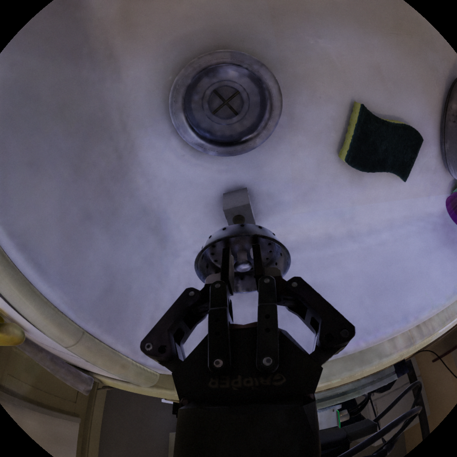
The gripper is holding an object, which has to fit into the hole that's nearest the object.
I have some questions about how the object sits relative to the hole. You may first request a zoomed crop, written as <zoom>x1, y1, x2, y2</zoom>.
<zoom>180, 170, 280, 270</zoom>
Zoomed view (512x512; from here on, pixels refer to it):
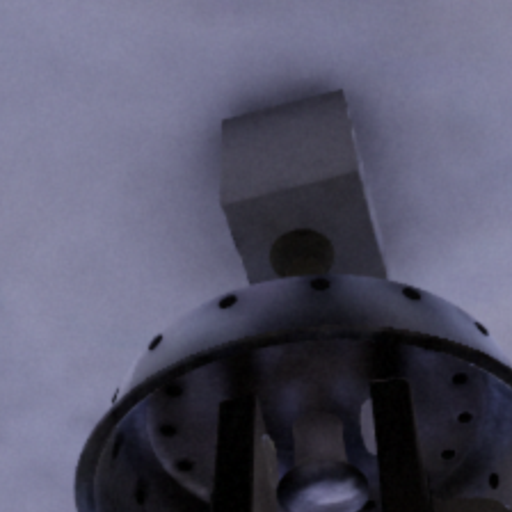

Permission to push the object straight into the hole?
Not yet. Tilt the object's tail end 4° toward the camera, pivoting on its leading end. Move the object 0.2 cm toward the camera. Then push it straight in.
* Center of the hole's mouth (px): [302, 256]
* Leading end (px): [304, 268]
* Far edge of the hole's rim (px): [304, 282]
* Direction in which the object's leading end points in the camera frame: [-0.01, -0.66, 0.75]
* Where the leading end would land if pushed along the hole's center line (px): [304, 264]
